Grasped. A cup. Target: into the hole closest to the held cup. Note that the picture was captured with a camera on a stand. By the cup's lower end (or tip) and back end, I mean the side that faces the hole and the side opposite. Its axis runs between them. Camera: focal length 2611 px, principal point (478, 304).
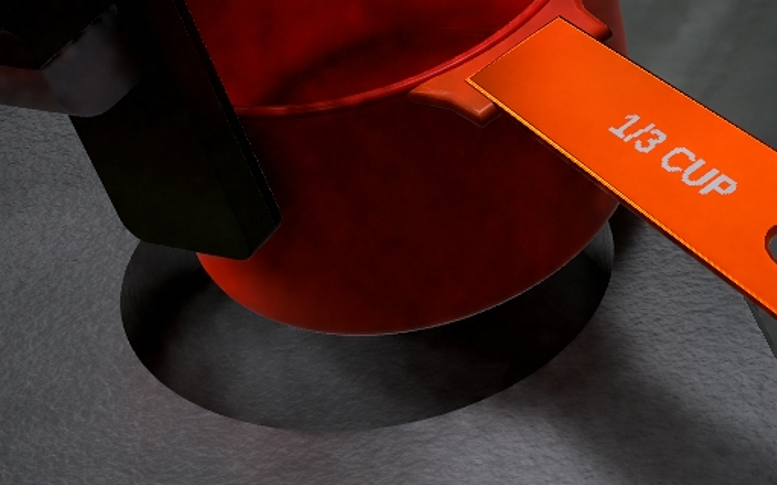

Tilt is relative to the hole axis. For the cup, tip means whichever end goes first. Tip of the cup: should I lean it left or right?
Left.
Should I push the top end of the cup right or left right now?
Right
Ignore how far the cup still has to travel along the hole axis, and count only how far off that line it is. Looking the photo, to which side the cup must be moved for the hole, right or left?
Left
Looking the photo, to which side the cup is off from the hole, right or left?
Right
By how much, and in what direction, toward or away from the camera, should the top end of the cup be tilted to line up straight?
4° away from the camera
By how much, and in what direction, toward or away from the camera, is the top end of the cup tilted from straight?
4° toward the camera
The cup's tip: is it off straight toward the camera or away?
Away, by 4°.
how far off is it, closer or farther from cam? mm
farther, 11.3 mm
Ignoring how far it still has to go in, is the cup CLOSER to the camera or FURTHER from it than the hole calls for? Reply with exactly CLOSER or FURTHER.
FURTHER
